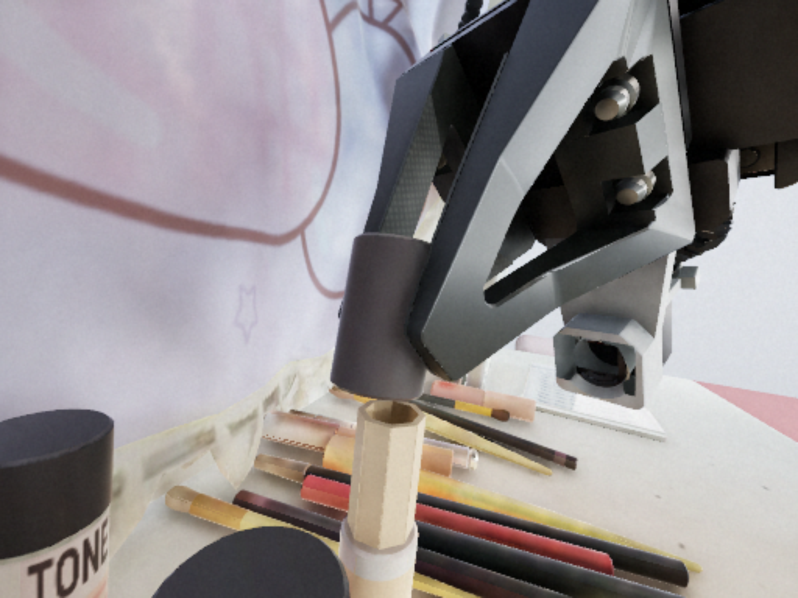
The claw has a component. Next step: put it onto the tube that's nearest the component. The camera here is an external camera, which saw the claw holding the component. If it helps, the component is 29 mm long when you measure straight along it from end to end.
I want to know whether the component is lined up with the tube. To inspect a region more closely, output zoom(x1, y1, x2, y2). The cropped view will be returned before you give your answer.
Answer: zoom(230, 230, 540, 540)
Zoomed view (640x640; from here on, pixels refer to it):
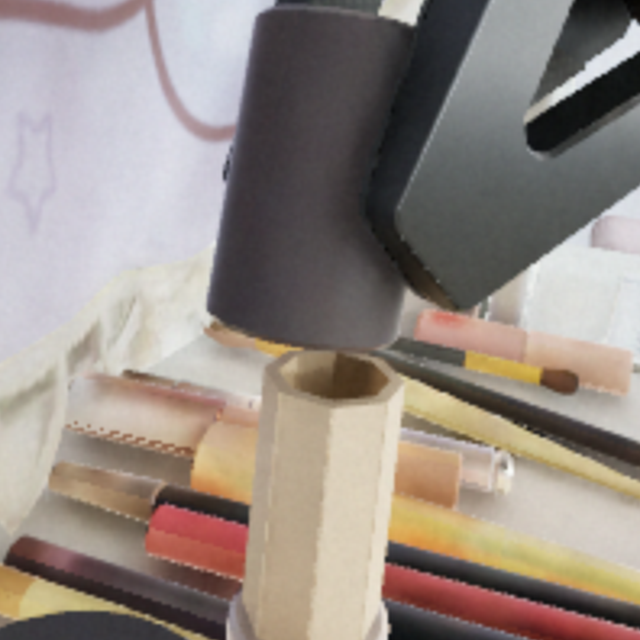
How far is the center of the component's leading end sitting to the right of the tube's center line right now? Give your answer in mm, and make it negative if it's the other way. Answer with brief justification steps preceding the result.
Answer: Lower end at x=301, y=325, tube at x=335, y=374
Gap along the axis ≈ 6.1 mm
Pushed straight on, it lands at x=295, y=385
Its miss has a component of 38.2 px to the left
Scale that way ≈ 10.13 px/mm
Offset = 38.2 / 10.13 = 3.8 mm
Answer: -3.8
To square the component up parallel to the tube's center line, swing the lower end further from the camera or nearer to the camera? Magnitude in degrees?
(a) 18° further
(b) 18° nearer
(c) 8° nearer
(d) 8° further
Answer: d
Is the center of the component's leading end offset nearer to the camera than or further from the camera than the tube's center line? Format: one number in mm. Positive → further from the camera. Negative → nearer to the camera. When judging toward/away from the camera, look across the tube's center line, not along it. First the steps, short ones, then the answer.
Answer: Lower end at x=301, y=325, tube at x=335, y=374
Gap along the axis ≈ 6.1 mm
Pushed straight on, it lands at x=295, y=385
Its miss has a component of 14.9 px nearer to the camera
Scale that way ≈ 4.37 px/mm
Offset = 14.9 / 4.37 = 3.4 mm
Answer: -3.4
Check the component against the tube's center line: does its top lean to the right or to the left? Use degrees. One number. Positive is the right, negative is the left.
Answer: 3
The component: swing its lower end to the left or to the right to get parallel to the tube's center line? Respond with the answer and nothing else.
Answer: right
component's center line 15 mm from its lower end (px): x=327, y=170
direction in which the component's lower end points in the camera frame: [-0.16, 0.99, -0.03]
